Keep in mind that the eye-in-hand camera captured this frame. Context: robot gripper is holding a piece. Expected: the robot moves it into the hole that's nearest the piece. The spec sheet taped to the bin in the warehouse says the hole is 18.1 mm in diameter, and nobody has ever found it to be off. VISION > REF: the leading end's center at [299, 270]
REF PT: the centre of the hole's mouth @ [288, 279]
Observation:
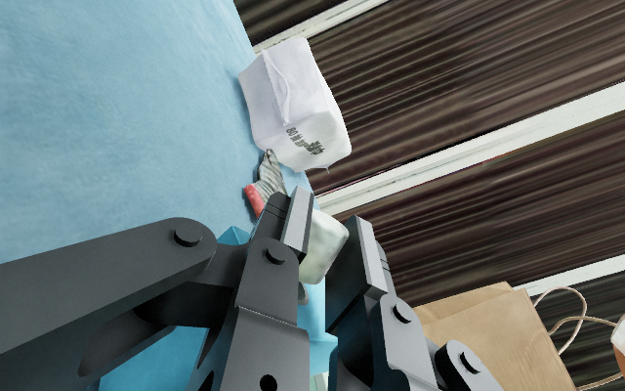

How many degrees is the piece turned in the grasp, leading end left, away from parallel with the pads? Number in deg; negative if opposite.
0
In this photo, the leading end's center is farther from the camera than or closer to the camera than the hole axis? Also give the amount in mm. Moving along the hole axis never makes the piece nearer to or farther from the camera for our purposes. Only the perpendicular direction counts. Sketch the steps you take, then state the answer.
Leading end at [299, 270], hole at [288, 279]
Gap along the axis ≈ 5.5 mm
Pushed straight in, it lands at [288, 279]
Its miss has a component of 0.5 px closer to the camera
Scale that way ≈ 1.0 px/mm
Offset = 0.5 / 1.0 = 0.5 mm
=> closer, 0.5 mm
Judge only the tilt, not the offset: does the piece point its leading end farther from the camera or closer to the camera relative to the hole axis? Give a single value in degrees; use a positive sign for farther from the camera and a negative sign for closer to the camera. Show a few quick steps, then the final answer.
If it were straight, the piece would be seen about 72° from end-on
It's seen about 66° from end-on
Its back end leans 72 - 66 = 6° closer to the camera, so its leading end points farther from the camera
=> 6
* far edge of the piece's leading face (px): [306, 263]
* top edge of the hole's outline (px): [272, 259]
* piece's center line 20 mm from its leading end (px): [326, 224]
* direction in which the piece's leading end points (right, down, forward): [-0.48, 0.85, 0.19]
